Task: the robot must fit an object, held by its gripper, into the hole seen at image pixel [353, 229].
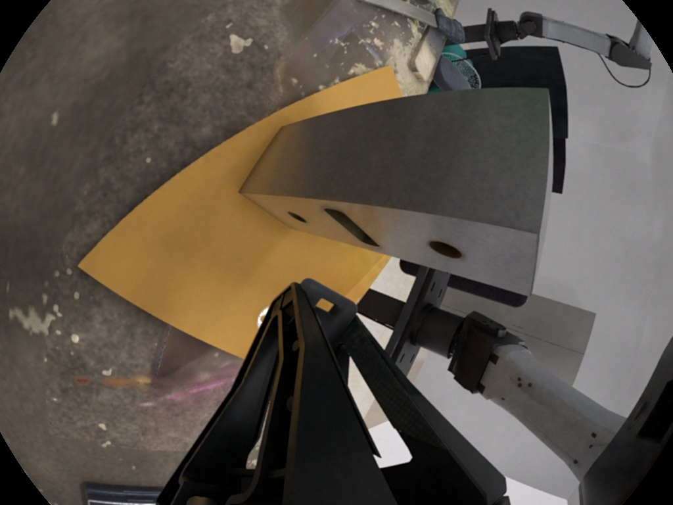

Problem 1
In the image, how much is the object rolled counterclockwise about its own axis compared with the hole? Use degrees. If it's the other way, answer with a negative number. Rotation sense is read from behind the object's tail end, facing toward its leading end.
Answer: +14

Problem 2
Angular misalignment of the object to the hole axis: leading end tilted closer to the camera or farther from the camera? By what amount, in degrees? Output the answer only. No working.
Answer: 14° closer

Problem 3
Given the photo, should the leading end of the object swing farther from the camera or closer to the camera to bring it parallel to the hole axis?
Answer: farther

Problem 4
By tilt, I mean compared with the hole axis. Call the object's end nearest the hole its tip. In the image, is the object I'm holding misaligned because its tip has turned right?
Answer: Yes

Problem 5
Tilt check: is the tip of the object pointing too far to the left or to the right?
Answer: right

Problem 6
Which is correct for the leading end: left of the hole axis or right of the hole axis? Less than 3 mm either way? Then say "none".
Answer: right

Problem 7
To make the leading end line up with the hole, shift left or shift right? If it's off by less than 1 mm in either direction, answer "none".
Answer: left

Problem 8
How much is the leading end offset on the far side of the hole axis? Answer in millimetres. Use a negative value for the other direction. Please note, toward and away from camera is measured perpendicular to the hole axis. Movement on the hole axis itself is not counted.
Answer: -18

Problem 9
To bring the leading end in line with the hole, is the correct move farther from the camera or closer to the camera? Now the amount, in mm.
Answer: 18 mm farther

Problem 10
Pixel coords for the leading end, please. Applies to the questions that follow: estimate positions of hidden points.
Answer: (335, 291)

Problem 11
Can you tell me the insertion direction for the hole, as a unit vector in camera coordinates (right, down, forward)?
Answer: [0.44, -0.88, 0.15]

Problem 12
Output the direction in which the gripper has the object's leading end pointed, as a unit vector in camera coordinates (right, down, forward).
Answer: [0.59, -0.80, -0.09]

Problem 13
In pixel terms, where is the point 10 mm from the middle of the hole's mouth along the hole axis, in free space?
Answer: (343, 249)

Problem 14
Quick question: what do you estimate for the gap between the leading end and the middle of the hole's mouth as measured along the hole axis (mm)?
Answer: 28

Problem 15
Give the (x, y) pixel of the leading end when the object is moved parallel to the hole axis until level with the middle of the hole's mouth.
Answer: (369, 222)

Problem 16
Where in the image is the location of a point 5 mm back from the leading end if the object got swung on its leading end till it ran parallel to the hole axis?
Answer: (328, 304)
